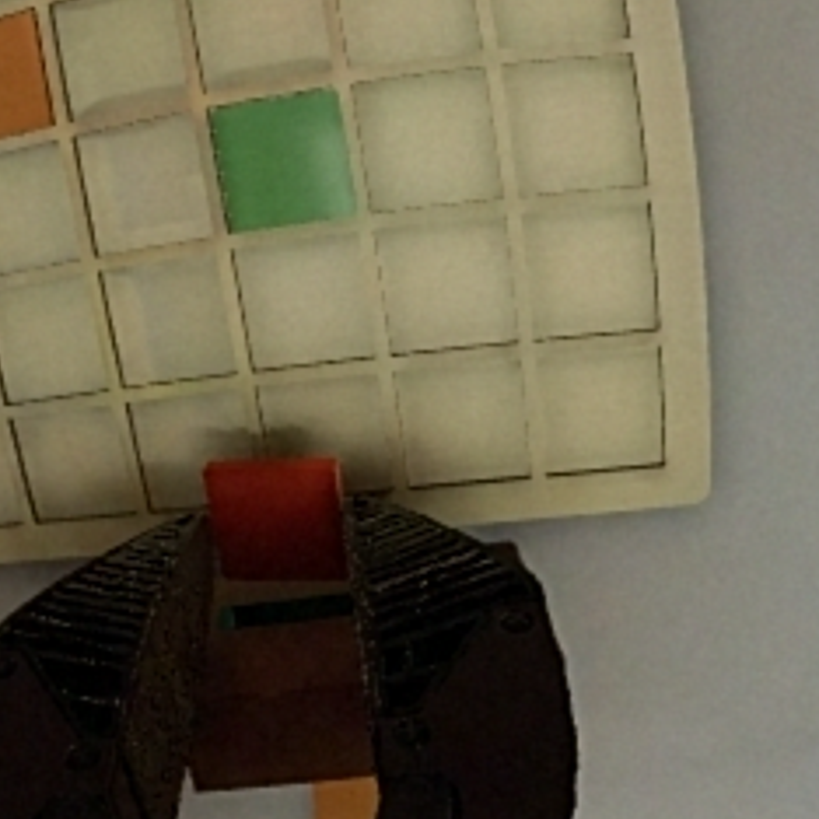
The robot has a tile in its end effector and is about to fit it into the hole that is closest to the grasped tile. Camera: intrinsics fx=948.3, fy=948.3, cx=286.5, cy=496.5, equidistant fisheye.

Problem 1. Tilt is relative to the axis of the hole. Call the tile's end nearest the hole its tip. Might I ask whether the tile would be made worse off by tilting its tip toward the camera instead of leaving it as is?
No
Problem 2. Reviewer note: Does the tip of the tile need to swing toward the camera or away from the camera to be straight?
The tip needs to swing 10° toward the camera.
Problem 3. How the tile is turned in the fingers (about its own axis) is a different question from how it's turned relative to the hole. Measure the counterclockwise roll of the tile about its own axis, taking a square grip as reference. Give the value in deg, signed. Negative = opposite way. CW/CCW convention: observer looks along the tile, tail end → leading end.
-10
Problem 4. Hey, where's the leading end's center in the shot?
(287, 574)
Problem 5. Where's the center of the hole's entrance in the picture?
(305, 608)
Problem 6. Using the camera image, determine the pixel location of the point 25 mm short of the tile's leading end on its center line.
(269, 465)
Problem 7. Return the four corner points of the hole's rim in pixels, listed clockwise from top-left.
(232, 607), (381, 589), (383, 610), (228, 628)
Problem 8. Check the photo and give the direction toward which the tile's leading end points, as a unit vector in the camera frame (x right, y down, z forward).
[0.14, 0.85, 0.51]
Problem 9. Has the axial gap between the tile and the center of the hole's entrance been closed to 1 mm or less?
no
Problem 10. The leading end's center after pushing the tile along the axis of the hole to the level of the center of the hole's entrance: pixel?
(293, 609)
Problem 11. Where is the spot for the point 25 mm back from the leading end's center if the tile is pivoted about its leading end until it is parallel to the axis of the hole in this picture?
(267, 456)
